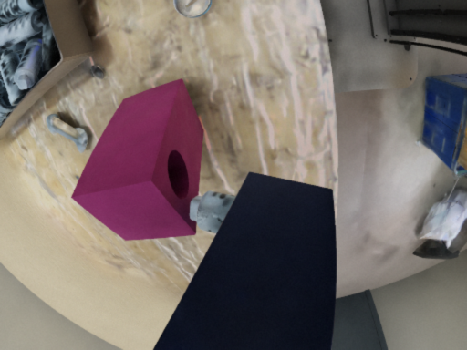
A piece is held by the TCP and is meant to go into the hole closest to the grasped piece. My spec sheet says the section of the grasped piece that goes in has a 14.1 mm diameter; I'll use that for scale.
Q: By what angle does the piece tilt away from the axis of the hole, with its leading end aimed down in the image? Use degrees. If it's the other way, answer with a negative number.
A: -20
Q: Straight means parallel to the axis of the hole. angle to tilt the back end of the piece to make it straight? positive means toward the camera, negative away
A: -5°
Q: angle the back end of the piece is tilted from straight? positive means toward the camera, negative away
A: +5°
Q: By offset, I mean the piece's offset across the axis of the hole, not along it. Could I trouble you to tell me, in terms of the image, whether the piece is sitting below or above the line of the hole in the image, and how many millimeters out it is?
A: Below, 12.0 mm
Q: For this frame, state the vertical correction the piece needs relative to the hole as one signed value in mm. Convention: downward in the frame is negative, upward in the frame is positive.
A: +12.0 mm
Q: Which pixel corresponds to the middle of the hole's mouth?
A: x=179, y=174
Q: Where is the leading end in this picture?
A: x=193, y=207
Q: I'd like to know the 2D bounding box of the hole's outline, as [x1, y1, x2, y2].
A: [167, 150, 188, 199]
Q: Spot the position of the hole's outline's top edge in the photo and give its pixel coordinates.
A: x=175, y=150
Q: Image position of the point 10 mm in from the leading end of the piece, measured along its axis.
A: x=219, y=213
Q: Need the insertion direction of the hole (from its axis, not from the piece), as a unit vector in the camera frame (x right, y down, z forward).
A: [-0.97, 0.18, 0.15]
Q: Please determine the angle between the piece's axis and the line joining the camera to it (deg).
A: 68°
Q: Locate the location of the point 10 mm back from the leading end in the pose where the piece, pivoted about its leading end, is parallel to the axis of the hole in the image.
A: x=220, y=202
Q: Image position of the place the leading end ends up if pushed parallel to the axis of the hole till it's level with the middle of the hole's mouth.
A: x=186, y=207
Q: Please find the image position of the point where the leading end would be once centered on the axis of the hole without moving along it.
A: x=185, y=173
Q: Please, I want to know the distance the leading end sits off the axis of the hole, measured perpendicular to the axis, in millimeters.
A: 12.1 mm
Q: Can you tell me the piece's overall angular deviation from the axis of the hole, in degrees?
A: 21°
